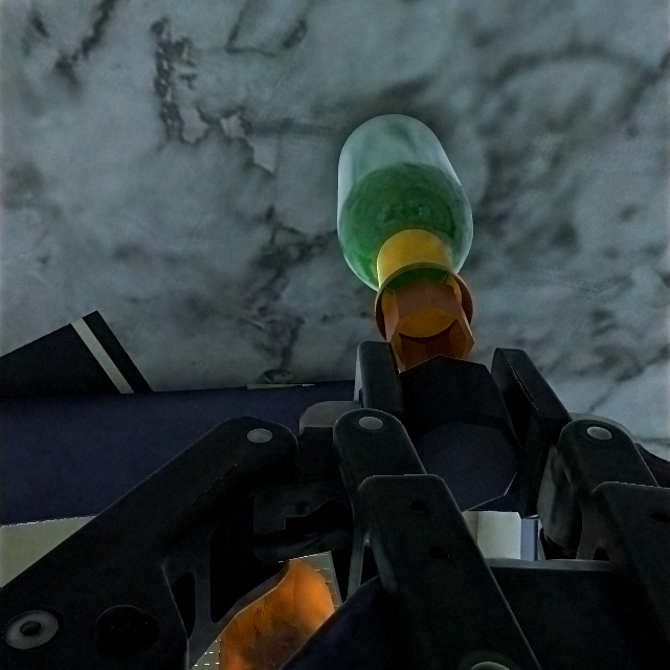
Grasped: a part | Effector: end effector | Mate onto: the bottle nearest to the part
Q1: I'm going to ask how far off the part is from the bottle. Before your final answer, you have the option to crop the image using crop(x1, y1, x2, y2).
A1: crop(290, 220, 540, 470)
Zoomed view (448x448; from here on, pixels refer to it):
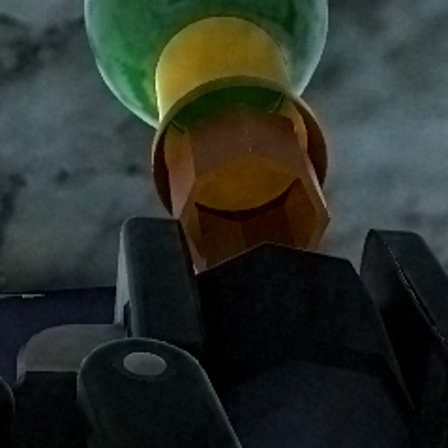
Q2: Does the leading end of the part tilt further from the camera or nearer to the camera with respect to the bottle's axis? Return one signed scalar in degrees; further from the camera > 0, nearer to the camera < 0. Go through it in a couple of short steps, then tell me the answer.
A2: Leading end at [271, 326]
20 mm back along its center line: [297, 435]
If it were straight, that would be at [292, 425]
The difference has a component of 10.8 px further from the camera
At about 7.33 px/mm, that's 10.8 / 7.33 = 1.5 mm
Its tail end leans asin(1.5 / 20) = 4° that way, so its leading end points nearer to the camera
Final answer: -4
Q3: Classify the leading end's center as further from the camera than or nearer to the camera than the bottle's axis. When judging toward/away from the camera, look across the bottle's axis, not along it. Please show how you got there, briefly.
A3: Leading end at [271, 326], bottle at [252, 224]
Gap along the axis ≈ 28.3 mm
Pushed straight on, it lands at [247, 218]
Its miss has a component of 6.4 px nearer to the camera
Scale that way ≈ 6.18 px/mm
Offset = 6.4 / 6.18 = 1.0 mm
Final answer: Nearer
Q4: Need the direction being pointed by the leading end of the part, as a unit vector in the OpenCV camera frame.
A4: [-0.02, -0.52, 0.85]
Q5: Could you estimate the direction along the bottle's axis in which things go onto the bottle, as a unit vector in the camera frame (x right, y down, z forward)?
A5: [0.01, -0.46, 0.89]
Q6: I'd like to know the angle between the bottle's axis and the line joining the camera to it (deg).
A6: 29°
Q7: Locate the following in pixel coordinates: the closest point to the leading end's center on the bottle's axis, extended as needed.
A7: [277, 332]
